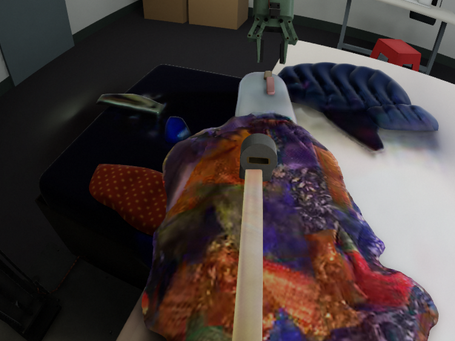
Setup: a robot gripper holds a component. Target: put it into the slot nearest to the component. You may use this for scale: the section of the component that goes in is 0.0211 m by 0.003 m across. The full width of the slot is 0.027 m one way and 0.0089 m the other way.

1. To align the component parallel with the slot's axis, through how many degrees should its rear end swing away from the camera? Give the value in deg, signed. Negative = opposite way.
-0.8
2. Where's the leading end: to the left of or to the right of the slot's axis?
Left
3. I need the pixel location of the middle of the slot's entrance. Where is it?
(258, 160)
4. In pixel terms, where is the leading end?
(253, 169)
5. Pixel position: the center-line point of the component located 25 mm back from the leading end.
(253, 181)
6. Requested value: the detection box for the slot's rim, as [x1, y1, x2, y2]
[248, 157, 268, 164]
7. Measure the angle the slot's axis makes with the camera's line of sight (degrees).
29.7
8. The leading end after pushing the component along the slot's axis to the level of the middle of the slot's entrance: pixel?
(254, 159)
